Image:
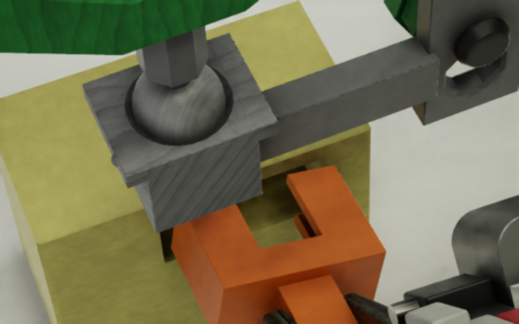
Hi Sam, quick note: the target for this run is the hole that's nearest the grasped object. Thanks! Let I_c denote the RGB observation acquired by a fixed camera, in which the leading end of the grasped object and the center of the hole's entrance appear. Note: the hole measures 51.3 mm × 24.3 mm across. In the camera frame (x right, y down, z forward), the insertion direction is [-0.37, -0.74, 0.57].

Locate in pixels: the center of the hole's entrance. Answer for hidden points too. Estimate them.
(243, 211)
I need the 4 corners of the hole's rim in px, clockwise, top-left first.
(157, 216), (324, 157), (325, 206), (164, 263)
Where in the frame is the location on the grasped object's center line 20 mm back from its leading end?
(280, 256)
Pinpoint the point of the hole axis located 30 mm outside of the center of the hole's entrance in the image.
(282, 291)
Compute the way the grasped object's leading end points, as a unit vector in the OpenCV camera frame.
[-0.38, -0.68, 0.63]
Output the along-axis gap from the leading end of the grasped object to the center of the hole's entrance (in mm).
6
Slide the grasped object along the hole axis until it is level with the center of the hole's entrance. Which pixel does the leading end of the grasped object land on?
(245, 190)
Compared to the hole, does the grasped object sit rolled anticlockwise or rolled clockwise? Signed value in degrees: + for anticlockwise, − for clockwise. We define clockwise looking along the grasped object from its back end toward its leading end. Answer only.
-12
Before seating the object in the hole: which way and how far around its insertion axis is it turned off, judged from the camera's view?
clockwise 12°
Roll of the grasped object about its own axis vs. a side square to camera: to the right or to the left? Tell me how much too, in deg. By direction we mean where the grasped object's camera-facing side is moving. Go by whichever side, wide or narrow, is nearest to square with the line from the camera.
26° right
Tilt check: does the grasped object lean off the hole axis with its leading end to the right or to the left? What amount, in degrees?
2° left
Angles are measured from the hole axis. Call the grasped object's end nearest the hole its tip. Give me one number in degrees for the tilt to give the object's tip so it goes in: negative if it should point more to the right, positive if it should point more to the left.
-2°
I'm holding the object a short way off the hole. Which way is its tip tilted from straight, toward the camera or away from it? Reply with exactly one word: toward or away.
away
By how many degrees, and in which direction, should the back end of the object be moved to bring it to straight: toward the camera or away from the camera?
5°, away from the camera
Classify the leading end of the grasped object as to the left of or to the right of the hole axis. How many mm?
3 mm right
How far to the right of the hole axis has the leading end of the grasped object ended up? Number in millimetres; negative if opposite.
+3
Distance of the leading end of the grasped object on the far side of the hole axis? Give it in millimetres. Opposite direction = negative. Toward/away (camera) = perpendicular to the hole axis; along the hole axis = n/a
-9
